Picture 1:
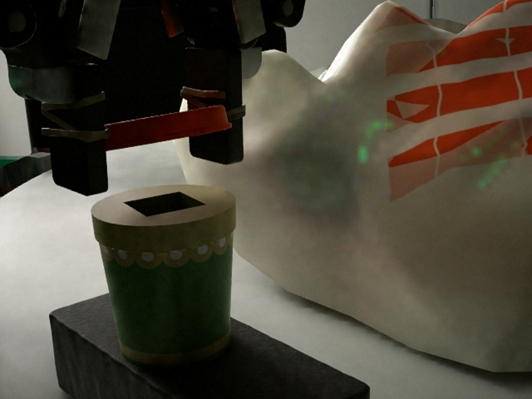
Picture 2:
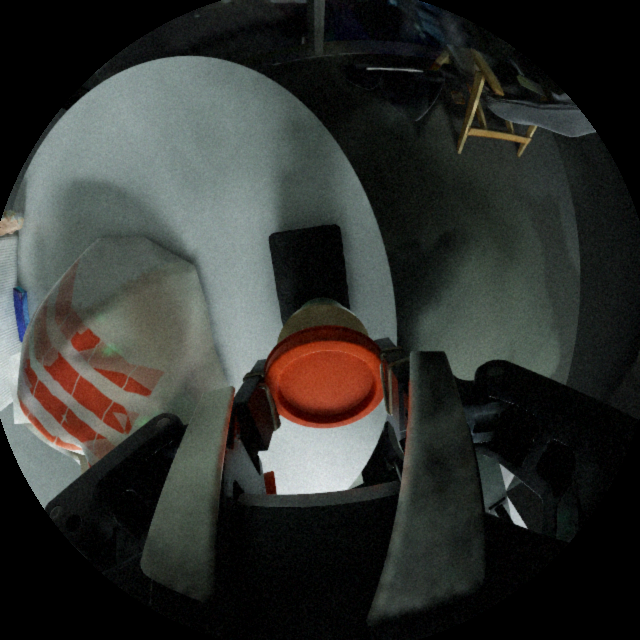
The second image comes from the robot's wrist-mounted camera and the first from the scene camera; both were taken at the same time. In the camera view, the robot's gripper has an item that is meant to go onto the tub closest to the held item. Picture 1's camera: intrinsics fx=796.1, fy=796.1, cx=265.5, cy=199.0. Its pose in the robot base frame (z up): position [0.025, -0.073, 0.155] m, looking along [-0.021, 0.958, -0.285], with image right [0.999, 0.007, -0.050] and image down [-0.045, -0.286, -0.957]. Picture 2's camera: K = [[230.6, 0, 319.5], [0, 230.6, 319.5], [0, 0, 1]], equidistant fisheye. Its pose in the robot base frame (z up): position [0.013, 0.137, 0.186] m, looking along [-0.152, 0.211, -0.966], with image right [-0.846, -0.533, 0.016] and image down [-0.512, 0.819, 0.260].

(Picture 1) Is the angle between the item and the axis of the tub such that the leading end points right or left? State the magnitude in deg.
Right, 5°
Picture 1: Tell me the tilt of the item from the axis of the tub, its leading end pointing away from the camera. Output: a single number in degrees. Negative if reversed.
-10
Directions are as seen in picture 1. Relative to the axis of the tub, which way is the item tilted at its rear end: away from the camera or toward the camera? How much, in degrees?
Away, 10°
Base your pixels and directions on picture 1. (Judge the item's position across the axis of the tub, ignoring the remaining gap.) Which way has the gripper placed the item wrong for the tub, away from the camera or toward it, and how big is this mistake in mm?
Away from the camera, 3.8 mm.
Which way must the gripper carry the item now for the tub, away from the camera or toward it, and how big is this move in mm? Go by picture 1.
Toward the camera, 3.8 mm.
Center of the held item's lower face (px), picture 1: [152, 141]
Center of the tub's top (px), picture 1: [163, 202]
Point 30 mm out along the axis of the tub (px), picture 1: [155, 110]
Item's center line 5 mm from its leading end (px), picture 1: [149, 125]
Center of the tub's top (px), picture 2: [323, 352]
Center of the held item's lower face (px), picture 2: [325, 379]
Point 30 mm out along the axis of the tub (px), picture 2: [326, 383]
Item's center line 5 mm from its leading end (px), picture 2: [326, 388]
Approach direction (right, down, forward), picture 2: [-0.02, -0.26, 0.97]
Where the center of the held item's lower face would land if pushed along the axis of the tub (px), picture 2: [324, 359]
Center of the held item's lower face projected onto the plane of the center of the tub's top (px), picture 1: [157, 200]
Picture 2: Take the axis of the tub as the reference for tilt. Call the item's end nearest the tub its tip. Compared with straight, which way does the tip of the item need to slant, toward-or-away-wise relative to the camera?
Away from the camera
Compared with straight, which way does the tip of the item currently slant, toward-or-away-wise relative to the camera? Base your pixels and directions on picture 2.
Toward the camera
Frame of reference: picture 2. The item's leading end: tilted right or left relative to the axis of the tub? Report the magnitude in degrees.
0°
